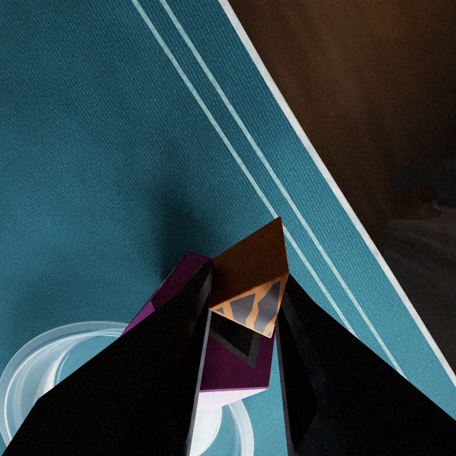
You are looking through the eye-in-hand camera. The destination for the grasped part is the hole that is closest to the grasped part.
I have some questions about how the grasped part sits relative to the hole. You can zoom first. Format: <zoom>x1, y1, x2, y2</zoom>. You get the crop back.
<zoom>120, 190, 350, 420</zoom>
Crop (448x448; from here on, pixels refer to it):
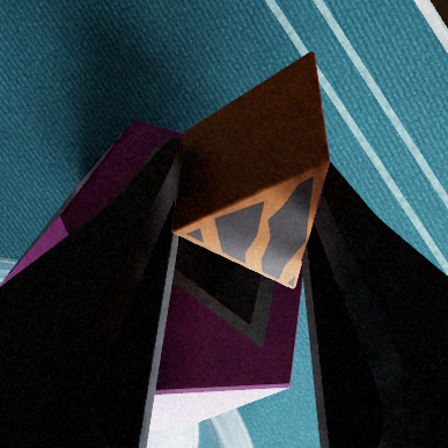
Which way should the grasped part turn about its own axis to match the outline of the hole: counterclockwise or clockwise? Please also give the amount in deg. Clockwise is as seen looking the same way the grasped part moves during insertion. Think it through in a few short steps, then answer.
Across its leading end, its midline runs from x=236, y=263 to x=238, y=164
Matched to the hole, that would run from x=222, y=253 to x=250, y=174
So it's rolled about 20° counterclockwise
Answer: 20° clockwise
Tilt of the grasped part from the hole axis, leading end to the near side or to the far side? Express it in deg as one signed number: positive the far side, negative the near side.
-2
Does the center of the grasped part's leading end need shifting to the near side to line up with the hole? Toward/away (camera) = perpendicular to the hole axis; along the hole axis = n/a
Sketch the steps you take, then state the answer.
Leading end at x=237, y=210, hole at x=204, y=237
Gap along the axis ≈ 19.9 mm
Pushed straight in, it lands at x=194, y=242
Its miss has a component of 10.7 px to the near side
Scale that way ≈ 2.62 px/mm
Offset = 10.7 / 2.62 = 4.1 mm
Answer: no
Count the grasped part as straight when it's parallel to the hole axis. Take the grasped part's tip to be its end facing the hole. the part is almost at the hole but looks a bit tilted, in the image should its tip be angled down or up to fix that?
its tip should be angled down.
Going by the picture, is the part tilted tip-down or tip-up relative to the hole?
tip-up
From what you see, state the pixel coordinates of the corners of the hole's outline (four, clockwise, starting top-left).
x=164, y=162, x=268, y=242, x=250, y=325, x=125, y=231
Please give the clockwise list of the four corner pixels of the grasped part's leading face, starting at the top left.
x=183, y=130, x=286, y=194, x=292, y=290, x=169, y=232
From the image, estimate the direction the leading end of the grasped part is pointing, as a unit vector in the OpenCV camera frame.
[-0.69, 0.48, 0.55]
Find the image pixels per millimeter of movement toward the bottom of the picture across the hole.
3.6
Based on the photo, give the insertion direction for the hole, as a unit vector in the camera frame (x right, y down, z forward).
[-0.57, 0.62, 0.53]
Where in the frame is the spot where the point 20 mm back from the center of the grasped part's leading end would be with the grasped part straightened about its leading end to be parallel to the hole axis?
x=289, y=171
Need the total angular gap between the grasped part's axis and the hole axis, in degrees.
11
